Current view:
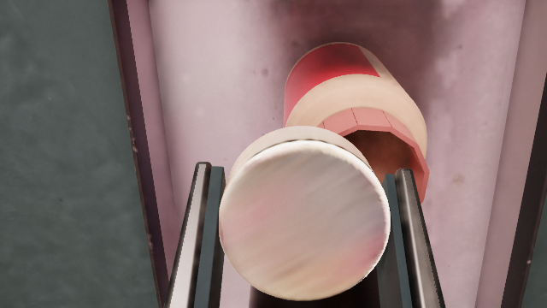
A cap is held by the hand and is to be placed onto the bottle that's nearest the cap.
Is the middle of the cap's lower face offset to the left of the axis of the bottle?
Yes
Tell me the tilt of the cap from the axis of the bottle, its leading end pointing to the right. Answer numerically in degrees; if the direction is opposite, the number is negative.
-2.4
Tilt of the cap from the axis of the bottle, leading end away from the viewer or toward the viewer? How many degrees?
Away, 5.9 degrees
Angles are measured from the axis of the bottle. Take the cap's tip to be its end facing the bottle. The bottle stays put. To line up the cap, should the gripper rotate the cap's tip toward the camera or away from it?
Rotate the tip 5.9° toward the camera.
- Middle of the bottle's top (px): (366, 182)
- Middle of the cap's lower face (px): (300, 197)
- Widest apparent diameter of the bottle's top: 125 px
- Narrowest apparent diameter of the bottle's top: 109 px
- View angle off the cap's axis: 22.5 degrees
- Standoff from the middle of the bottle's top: 6.0 mm
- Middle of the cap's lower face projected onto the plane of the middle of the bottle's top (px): (300, 187)
